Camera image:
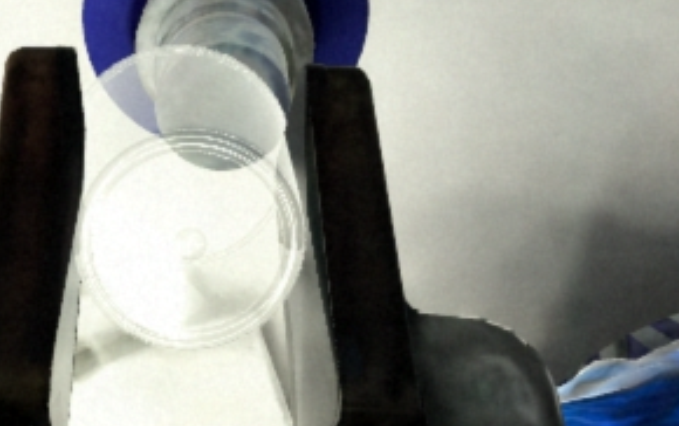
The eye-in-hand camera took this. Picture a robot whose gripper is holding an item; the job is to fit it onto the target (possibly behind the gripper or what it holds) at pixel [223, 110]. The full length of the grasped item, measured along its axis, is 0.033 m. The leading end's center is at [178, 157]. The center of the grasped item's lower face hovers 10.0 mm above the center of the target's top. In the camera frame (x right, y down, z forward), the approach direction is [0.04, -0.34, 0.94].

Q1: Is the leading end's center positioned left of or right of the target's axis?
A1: left
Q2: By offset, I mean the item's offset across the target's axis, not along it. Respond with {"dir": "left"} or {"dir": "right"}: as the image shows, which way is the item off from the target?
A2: {"dir": "left"}
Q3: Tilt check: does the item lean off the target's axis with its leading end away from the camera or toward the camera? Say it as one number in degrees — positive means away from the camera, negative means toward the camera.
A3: 7.1
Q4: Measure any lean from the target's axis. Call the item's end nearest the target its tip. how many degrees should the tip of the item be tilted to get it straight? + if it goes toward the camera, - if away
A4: +7.1°
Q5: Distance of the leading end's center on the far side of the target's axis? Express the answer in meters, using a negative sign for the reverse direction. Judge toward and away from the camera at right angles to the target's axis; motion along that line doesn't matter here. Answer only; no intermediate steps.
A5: 0.0031
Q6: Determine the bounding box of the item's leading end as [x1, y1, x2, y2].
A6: [65, 45, 291, 265]
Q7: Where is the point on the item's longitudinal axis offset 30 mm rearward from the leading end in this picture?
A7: [188, 234]
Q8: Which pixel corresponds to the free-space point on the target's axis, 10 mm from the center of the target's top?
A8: [223, 136]
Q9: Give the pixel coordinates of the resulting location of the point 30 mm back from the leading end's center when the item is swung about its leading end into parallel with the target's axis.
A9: [165, 270]
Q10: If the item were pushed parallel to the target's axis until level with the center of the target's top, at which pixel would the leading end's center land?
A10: [181, 131]
